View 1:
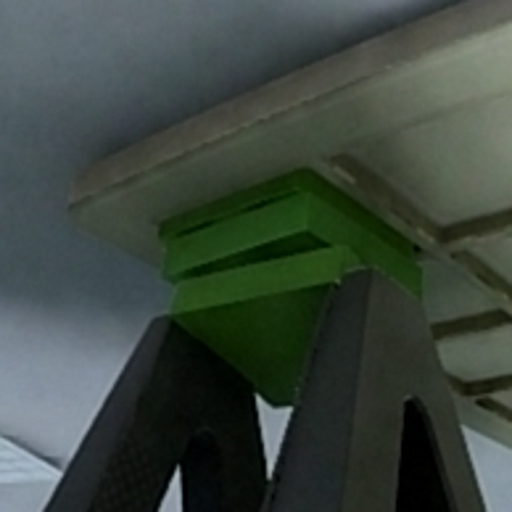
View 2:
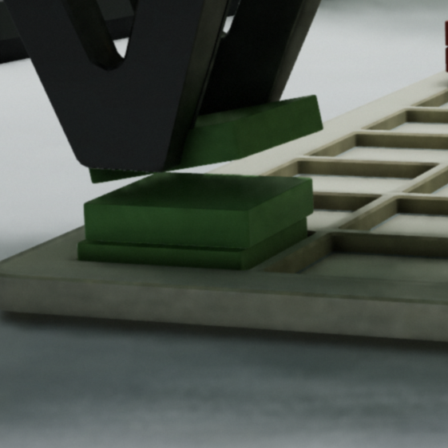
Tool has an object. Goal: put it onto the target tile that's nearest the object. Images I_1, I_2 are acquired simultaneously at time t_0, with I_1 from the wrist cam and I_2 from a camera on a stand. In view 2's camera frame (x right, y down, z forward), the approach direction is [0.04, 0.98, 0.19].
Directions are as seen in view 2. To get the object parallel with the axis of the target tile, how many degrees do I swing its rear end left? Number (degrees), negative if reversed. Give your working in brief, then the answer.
Leading end at (209, 156)
10 mm back along its center line: (194, 88)
If it were straight, that would be at (206, 87)
The difference has a component of 12.0 px left
At about 7.01 px/mm, that's 12.0 / 7.01 = 1.7 mm
Its rear end leans asin(1.7 / 10) = 10° that way, so its leading end points right
Answer: -10
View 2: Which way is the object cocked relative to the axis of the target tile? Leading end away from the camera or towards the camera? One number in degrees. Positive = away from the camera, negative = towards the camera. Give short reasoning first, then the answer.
Leading end at (209, 156)
10 mm back along its center line: (194, 88)
If it were straight, that would be at (206, 87)
The difference has a component of 0.9 px away from the camera
At about 0.97 px/mm, that's 0.9 / 0.97 = 0.9 mm
Its rear end leans asin(0.9 / 10) = 5° that way, so its leading end points towards the camera
Answer: -5
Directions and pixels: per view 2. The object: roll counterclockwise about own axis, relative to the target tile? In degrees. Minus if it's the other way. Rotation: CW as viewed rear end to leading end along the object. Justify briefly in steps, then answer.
Across its leading end, its midline runs from (137, 168) to (283, 144)
Matched to the target tile, that would run from (132, 170) to (288, 142)
So it's rolled about 7° clockwise
Answer: -7
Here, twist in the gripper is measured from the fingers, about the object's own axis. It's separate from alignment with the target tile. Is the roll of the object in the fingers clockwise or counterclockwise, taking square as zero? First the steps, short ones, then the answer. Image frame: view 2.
Across its leading end, its midline runs from (137, 168) to (283, 144)
Square in the fingers, that would run from (136, 169) to (285, 143)
So it's rolled about 2° clockwise
Answer: clockwise
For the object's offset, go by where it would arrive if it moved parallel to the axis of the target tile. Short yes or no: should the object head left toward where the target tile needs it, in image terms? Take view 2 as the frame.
Yes
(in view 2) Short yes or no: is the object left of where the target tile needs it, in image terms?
No
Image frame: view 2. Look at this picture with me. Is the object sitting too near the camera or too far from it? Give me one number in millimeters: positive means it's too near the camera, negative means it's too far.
-2.5 mm
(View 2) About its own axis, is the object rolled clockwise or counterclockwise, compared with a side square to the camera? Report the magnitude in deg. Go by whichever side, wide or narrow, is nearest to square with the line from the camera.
32 deg clockwise
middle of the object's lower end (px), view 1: (309, 317)
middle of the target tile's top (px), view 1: (292, 291)
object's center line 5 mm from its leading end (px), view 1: (302, 350)
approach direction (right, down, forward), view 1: [0.04, -0.94, 0.35]
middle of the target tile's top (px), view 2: (200, 189)
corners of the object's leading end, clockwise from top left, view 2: (90, 184), (182, 154), (325, 129), (239, 159)
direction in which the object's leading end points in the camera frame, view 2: [0.21, 0.97, 0.09]
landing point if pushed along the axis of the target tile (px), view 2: (210, 186)
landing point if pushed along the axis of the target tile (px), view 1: (311, 287)
